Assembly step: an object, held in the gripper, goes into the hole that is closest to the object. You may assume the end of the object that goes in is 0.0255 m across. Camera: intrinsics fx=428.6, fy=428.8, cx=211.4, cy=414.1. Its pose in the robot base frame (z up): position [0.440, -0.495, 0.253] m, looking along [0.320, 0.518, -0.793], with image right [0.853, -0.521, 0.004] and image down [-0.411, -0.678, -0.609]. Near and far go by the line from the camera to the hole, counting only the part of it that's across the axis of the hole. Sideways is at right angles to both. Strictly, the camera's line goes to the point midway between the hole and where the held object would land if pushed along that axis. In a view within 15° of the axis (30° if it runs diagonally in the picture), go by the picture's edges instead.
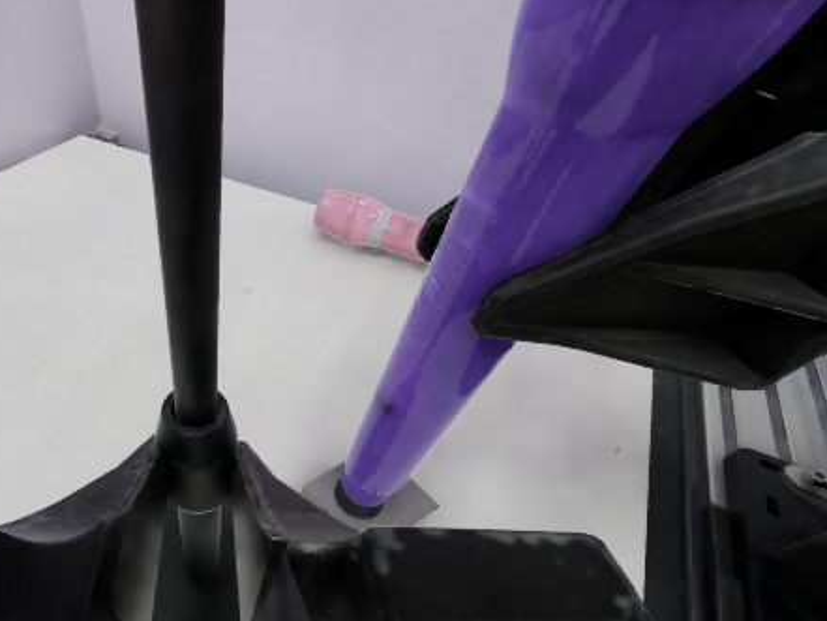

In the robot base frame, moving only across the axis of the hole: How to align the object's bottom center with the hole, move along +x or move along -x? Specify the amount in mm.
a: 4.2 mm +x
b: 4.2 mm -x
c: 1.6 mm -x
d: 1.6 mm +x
b
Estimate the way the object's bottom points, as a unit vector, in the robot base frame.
[0.01, 0.00, -1.00]
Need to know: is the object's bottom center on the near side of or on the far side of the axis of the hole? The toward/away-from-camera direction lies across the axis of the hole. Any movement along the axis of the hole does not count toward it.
Far side
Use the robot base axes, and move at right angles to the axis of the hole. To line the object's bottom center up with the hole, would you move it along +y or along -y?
-y
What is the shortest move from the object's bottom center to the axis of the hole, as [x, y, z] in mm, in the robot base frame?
[-4.2, -1.7, 0.0]
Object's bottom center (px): x=364, y=486
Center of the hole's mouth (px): x=358, y=496
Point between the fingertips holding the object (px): x=467, y=244
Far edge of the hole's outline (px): x=369, y=478
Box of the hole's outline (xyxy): [334, 474, 383, 519]
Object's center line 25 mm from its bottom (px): x=378, y=462
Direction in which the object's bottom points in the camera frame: [0.00, 0.61, 0.80]
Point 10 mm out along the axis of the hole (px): x=363, y=487
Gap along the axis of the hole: 4.3 mm
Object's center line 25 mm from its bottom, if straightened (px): x=378, y=462
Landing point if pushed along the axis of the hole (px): x=362, y=490
